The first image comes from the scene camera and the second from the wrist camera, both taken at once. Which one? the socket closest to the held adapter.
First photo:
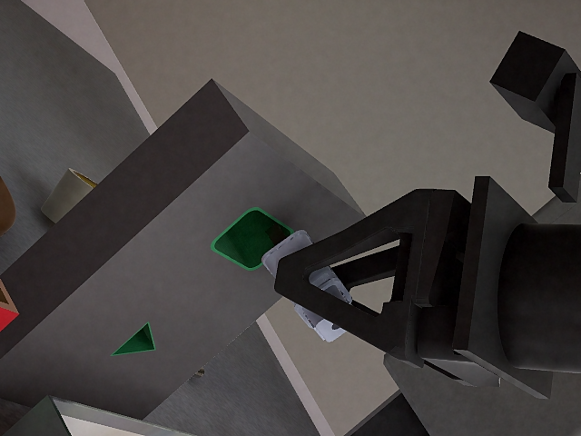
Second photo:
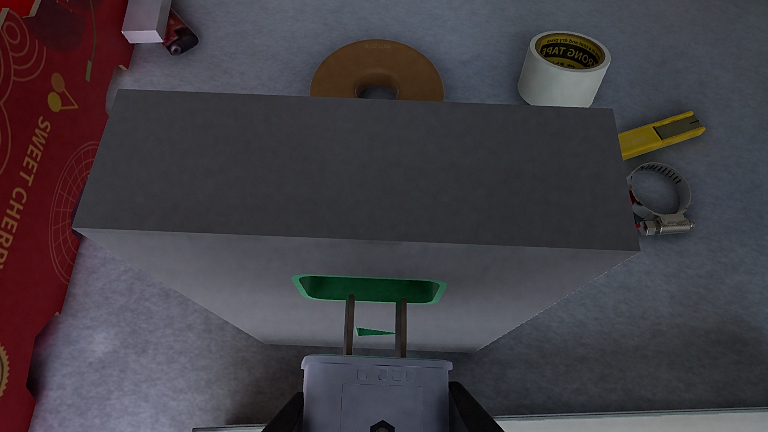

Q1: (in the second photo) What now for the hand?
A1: Twist the held adapter 11° counterclockwise, as seen from its back end. Move the held adapter 0.0017 m left and 0.0097 m away from the camera. Then slide it straight in.
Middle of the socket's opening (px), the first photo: [253, 239]
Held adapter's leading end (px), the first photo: [275, 233]
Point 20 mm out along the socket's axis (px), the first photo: [274, 271]
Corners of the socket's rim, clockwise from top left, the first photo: [210, 246], [253, 207], [294, 233], [252, 270]
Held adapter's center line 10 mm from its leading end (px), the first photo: [286, 249]
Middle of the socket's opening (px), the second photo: [369, 290]
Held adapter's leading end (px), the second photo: [376, 298]
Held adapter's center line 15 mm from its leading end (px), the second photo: [374, 360]
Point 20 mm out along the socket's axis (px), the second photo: [365, 367]
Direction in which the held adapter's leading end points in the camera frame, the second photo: [0.02, -0.92, 0.40]
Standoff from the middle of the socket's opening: 0.0042 m
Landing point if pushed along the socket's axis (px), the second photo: [376, 282]
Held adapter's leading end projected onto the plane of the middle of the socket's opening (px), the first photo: [271, 227]

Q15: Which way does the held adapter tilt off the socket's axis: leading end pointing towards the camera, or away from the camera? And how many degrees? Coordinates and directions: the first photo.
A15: 1° towards

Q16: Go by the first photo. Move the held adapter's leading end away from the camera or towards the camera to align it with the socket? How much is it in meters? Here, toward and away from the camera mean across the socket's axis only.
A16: 0.0004 m away

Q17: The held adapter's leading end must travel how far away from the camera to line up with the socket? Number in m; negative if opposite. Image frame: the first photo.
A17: 0.0004
